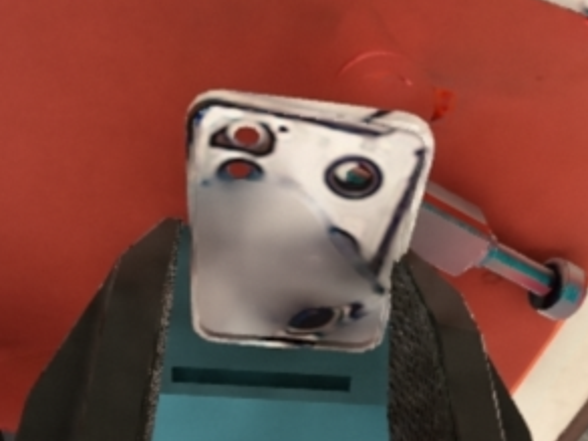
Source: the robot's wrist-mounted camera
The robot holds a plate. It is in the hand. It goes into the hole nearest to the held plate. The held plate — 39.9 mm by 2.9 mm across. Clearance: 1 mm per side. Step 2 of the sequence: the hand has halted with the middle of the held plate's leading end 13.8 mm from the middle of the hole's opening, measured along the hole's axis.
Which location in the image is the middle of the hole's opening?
(262,379)
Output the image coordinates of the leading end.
(287,342)
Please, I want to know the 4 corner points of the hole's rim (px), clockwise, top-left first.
(171,366), (352,376), (353,392), (168,382)
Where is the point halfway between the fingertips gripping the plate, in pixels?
(297,239)
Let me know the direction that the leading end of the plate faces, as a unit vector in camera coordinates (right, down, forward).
[-0.13, 0.69, 0.71]
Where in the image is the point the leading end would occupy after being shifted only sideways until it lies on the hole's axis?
(266,334)
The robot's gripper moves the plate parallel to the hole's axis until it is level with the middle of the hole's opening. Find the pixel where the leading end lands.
(281,387)
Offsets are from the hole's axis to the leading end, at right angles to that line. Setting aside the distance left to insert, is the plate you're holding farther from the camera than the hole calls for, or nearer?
Nearer
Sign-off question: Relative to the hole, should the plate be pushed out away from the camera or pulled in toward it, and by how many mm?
Out away from the camera, 1.9 mm
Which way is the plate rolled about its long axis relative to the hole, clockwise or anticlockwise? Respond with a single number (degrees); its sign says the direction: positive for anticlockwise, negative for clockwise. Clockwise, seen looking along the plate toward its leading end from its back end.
-1
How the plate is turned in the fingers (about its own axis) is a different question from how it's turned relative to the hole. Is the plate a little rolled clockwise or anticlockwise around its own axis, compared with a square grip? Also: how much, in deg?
clockwise, 3°
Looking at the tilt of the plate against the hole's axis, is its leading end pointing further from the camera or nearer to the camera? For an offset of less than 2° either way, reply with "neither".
further
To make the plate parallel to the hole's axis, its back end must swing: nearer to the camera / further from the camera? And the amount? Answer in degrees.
further, 12°
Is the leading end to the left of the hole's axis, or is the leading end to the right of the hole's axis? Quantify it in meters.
right, 0.0045 m
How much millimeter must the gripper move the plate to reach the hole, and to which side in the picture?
4.5 mm to the left
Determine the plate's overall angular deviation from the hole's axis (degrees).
12°
